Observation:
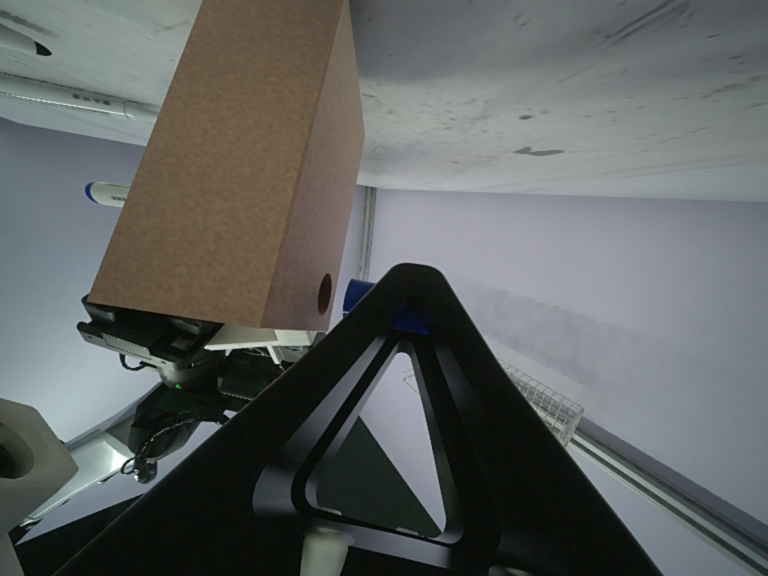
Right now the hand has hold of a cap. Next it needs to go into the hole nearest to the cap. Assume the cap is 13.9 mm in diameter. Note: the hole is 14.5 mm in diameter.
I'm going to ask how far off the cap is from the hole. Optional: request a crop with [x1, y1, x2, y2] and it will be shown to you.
[270, 250, 370, 350]
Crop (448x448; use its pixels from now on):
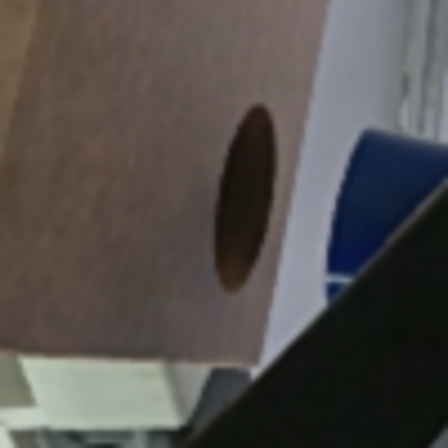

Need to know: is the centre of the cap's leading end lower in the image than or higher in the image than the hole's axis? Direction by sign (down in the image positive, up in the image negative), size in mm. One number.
0
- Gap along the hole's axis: 8 mm
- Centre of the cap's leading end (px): [351, 218]

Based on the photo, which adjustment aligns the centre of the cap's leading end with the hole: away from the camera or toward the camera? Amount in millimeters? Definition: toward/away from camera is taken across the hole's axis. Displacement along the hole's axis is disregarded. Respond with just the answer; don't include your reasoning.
2 mm away

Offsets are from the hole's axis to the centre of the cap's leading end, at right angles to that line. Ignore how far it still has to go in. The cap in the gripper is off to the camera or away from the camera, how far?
To the camera, 2 mm.
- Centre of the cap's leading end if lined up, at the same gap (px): [356, 214]

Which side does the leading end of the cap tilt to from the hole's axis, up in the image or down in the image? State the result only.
Up
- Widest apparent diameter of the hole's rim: 192 px
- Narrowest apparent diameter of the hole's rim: 55 px
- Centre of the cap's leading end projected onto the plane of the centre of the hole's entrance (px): [240, 201]
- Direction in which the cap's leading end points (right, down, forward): [-0.98, -0.19, 0.06]
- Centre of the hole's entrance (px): [247, 198]
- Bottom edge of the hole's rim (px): [232, 294]
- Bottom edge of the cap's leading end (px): [332, 310]
